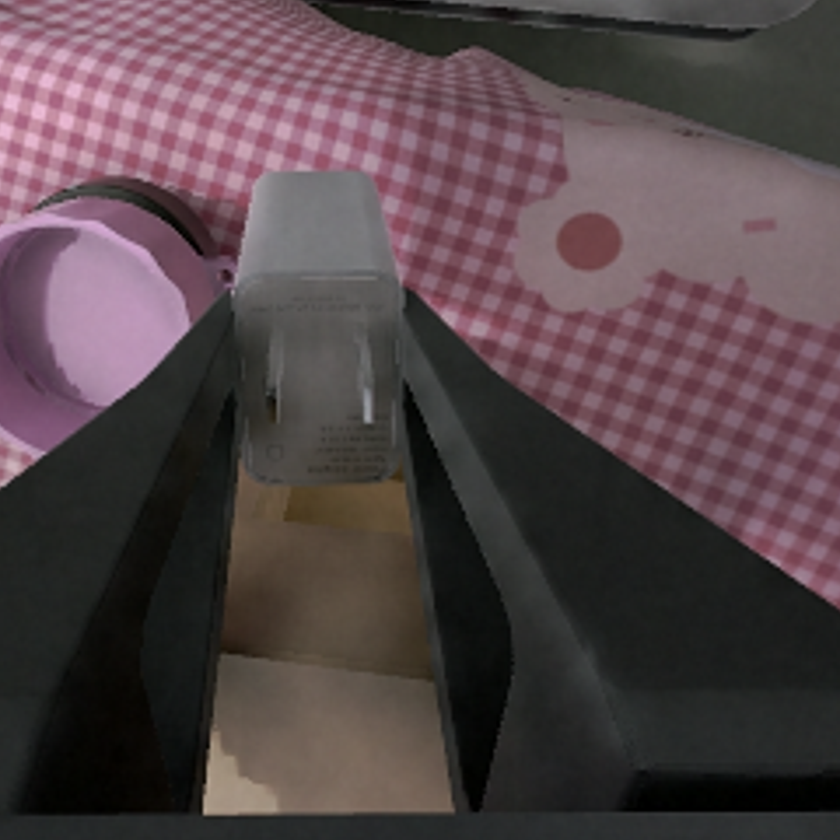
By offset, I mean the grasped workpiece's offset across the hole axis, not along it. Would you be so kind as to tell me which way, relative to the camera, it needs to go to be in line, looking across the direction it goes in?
Away from the camera
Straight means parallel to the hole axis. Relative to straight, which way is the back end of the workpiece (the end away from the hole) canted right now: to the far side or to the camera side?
Camera side
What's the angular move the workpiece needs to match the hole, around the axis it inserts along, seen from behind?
8 degrees clockwise
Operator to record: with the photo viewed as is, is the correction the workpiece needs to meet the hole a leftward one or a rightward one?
Rightward
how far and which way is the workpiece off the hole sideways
5.6 mm left
